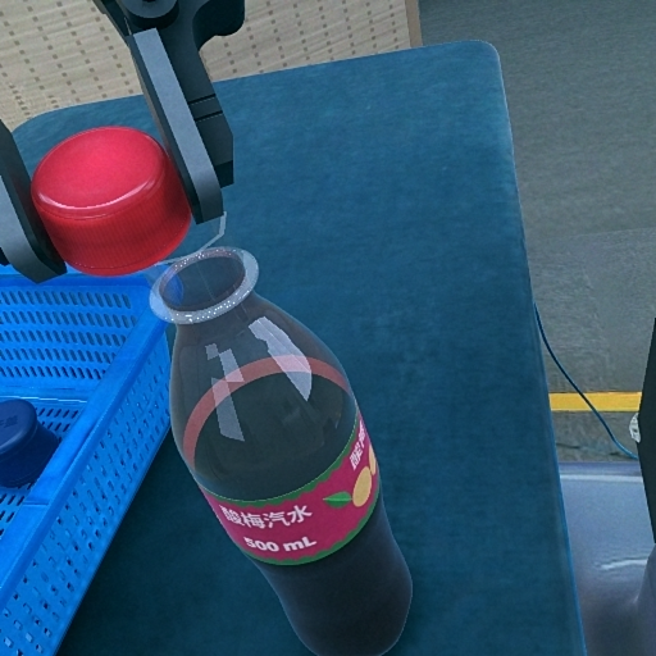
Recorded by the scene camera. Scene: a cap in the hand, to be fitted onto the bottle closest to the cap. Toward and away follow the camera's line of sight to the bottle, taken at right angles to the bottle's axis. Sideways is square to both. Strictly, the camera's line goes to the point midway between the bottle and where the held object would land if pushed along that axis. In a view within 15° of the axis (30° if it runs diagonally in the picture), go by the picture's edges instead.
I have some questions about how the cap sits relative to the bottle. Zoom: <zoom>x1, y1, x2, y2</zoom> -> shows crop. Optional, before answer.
<zoom>0, 80, 330, 410</zoom>
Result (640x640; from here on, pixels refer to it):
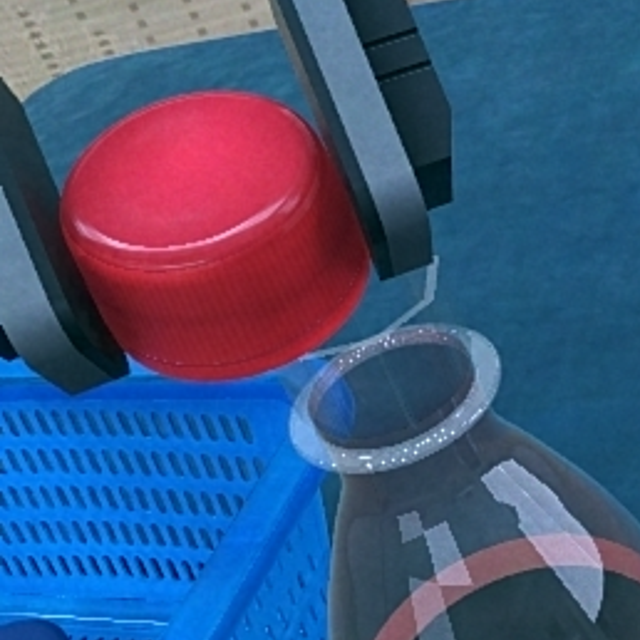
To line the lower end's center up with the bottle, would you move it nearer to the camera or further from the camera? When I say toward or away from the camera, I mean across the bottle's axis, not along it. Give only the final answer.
further
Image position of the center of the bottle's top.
(349, 297)
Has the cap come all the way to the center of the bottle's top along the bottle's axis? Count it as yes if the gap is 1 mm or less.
no
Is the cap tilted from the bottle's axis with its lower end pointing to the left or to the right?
left
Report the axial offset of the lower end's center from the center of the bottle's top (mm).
12.7
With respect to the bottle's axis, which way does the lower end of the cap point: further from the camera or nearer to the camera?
further
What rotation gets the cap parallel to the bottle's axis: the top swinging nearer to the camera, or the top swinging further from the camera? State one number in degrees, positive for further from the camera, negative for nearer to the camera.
15
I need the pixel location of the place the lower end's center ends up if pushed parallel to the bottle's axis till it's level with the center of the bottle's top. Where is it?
(284, 361)
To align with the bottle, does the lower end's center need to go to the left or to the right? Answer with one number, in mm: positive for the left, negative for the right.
-11.2
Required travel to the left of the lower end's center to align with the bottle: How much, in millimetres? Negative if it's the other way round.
-11.2
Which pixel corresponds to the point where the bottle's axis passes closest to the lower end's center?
(312, 217)
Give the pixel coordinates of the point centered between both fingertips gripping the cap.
(225, 256)
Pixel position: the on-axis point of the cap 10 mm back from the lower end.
(211, 221)
